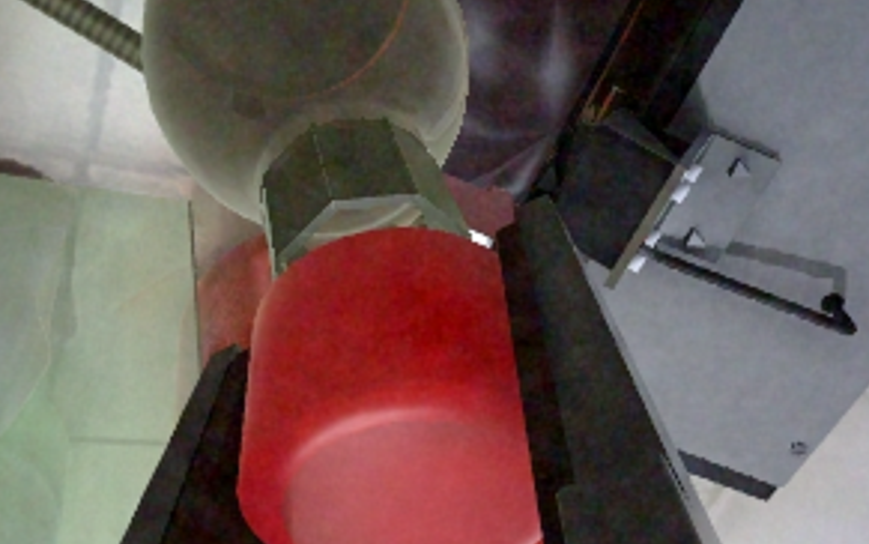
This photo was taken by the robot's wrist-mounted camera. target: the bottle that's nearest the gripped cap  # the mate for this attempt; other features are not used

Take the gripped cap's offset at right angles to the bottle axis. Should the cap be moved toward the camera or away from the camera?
away from the camera

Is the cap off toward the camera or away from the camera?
toward the camera

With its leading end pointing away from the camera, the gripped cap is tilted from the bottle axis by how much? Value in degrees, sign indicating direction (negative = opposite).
-1

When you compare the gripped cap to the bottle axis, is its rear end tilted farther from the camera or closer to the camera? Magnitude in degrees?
Farther, 1°

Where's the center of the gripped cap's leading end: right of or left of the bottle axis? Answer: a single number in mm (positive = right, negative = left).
0.5

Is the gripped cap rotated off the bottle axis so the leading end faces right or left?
Right

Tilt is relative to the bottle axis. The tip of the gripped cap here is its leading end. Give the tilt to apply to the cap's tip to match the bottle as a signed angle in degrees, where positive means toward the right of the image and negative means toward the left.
-9°
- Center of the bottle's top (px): (375, 279)
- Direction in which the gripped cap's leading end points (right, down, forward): [-0.08, -0.58, 0.81]
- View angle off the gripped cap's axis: 44°
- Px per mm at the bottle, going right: 8.1
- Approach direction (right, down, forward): [-0.22, -0.53, 0.82]

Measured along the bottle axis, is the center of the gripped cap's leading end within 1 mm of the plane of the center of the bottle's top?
No
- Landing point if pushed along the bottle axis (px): (376, 269)
